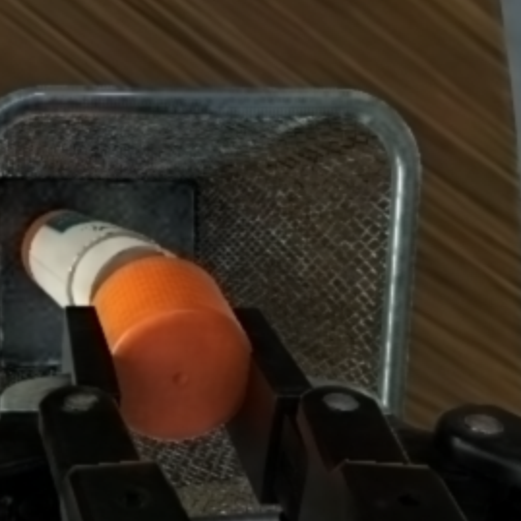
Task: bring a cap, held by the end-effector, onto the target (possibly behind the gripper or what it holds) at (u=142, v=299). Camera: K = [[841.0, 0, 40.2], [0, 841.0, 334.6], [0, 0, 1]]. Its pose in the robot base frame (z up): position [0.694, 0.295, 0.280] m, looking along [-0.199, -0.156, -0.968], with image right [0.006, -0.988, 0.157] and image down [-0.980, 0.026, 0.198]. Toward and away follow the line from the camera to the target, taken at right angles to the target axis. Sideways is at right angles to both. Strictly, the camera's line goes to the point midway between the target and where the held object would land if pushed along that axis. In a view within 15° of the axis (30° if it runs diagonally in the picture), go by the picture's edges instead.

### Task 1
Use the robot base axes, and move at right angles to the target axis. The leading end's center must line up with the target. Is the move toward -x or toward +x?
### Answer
+x
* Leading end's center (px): (156, 320)
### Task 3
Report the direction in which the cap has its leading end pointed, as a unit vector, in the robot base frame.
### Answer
[0.25, -0.10, -0.96]
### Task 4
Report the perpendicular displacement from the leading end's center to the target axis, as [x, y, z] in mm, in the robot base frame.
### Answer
[1.7, -1.6, 0.0]
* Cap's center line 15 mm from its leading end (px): (170, 354)
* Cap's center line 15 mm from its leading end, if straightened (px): (179, 334)
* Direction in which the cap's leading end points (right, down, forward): [-0.05, -0.44, 0.90]
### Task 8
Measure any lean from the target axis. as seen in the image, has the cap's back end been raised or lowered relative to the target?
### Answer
it's been lowered.
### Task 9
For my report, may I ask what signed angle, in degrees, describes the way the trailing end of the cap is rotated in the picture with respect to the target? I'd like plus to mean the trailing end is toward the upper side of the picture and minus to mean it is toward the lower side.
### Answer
-16°
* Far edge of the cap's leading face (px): (210, 351)
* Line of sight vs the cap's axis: 27°
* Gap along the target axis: 16 mm
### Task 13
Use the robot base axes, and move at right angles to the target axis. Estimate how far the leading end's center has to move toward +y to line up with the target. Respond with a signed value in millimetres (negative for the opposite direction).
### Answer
-2
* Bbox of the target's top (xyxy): [90, 245, 195, 351]
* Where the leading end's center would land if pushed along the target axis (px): (135, 307)
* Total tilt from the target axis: 16°
